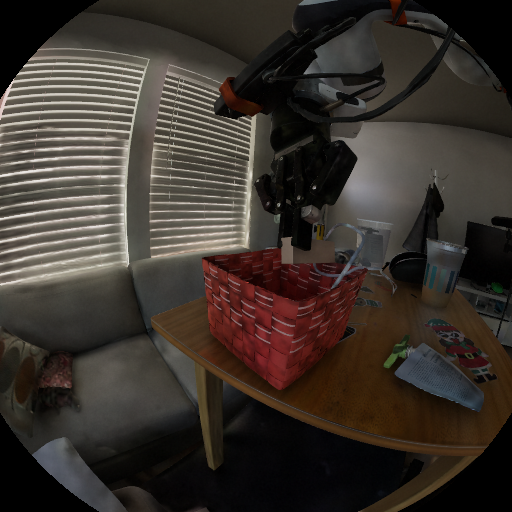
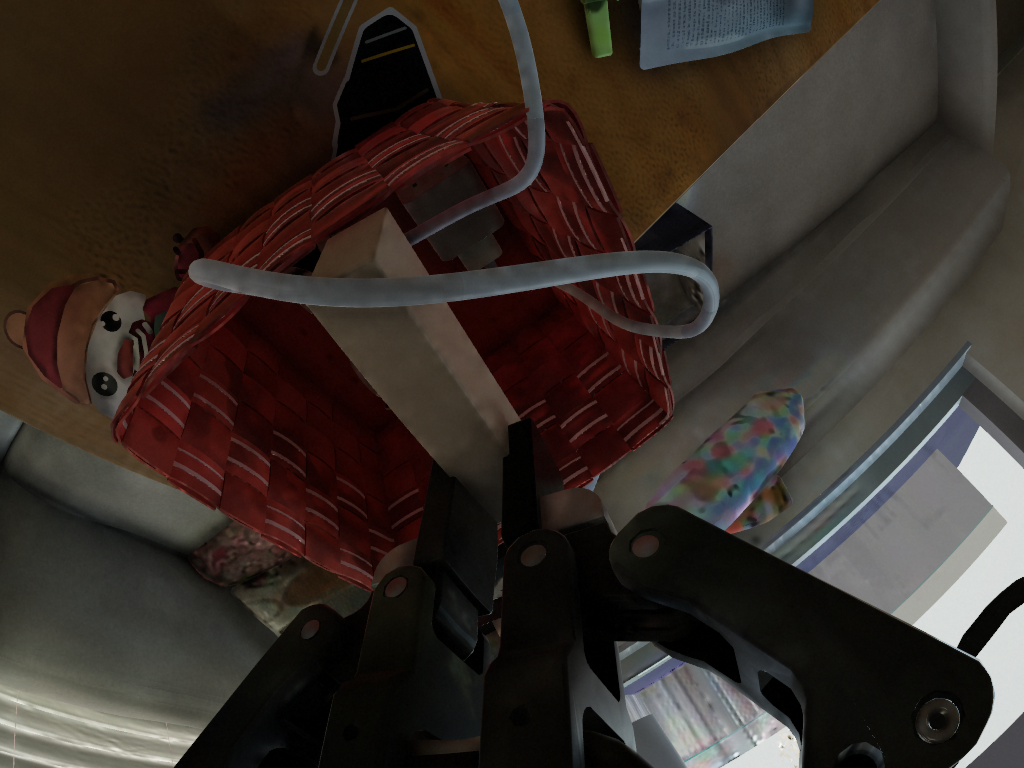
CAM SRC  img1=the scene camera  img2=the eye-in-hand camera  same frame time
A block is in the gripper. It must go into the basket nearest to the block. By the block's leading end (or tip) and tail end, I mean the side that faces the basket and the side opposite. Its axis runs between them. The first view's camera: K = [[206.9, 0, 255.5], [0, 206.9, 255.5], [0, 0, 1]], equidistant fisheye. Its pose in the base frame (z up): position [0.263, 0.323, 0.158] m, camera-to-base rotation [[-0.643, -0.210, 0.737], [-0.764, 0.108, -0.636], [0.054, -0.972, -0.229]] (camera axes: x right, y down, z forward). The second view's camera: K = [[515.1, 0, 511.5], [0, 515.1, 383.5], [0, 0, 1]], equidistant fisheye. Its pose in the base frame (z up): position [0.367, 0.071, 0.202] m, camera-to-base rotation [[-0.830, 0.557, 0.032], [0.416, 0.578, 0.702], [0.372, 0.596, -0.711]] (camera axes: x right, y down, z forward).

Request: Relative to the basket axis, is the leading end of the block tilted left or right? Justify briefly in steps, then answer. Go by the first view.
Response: Leading end at (311, 263)
10 mm back along its center line: (311, 253)
If it were straight, that would be at (312, 253)
The difference has a component of 1.1 px left
At about 0.94 px/mm, that's 1.1 / 0.94 = 1.2 mm
Its tail end leans asin(1.2 / 10) = 7° that way, so its leading end points right
Answer: right
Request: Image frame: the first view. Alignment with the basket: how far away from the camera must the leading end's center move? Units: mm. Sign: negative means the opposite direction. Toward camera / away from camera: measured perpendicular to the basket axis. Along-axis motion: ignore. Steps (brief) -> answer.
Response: The first view: leading end at (311, 263), basket at (286, 271)
The second view: leading end at (442, 351), basket at (443, 414)
Let g be the gap along the axis, d the offset away from the first view's camera, and s the offset to the right in the first view
s ≈ 24.6 mm
In the first view it looks 11.1 mm out along the axis: 0.96 g + 0.29 d - 0.02 s = 11.1
In the second view it looks 5.7 mm across the axis (right is positive): -0.78 d + 0.63 s = 5.7
Solving: g = 8.3 mm, d = 12.6 mm
Answer: -12.6
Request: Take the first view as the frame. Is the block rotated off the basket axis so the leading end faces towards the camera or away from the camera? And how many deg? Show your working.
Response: If it were straight, the block would be seen about 76° from end-on
It's seen about 89° from end-on
Its tail end leans 89 - 76 = 13° away from the camera, so its leading end points towards the camera
Answer: towards, 13°
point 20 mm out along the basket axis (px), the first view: (288, 252)
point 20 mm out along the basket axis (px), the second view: (465, 464)
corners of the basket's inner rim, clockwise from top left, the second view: (119, 415), (545, 91), (670, 409), (395, 585)
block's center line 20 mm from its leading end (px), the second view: (444, 408)
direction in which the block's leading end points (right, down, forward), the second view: [-0.12, -0.63, 0.76]
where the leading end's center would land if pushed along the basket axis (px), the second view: (433, 333)
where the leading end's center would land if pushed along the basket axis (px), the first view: (310, 270)
